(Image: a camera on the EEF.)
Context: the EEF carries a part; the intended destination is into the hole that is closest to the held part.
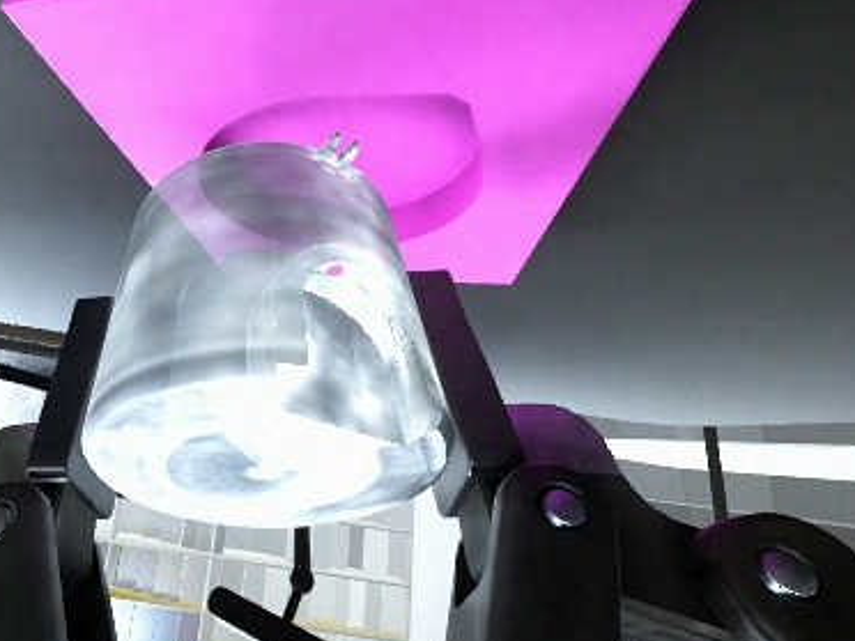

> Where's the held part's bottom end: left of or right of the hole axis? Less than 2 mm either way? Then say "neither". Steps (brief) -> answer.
Leading end at (264, 252), hole at (337, 188)
Gap along the axis ≈ 15.4 mm
Pushed straight in, it lands at (272, 193)
Its miss has a component of 63.5 px left
Scale that way ≈ 4.39 px/mm
Offset = 63.5 / 4.39 = 14.5 mm
So: left
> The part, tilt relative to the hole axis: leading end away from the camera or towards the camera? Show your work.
If it were straight, the part would be seen about 67° from end-on
It's seen about 42° from end-on
Its rear end leans 67 - 42 = 25° towards the camera, so its leading end points away from the camera
So: away
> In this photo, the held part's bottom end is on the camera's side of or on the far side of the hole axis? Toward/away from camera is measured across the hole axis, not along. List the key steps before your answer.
Leading end at (264, 252), hole at (337, 188)
Gap along the axis ≈ 15.4 mm
Pushed straight in, it lands at (272, 193)
Its miss has a component of 10.1 px away from the camera
Scale that way ≈ 2.3 px/mm
Offset = 10.1 / 2.3 = 4.4 mm
So: far side
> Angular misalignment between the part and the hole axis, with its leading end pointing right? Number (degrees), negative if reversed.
-8
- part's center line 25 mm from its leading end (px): (267, 339)
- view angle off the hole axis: 59 degrees
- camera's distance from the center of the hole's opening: 11.2 cm
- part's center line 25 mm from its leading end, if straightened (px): (250, 360)
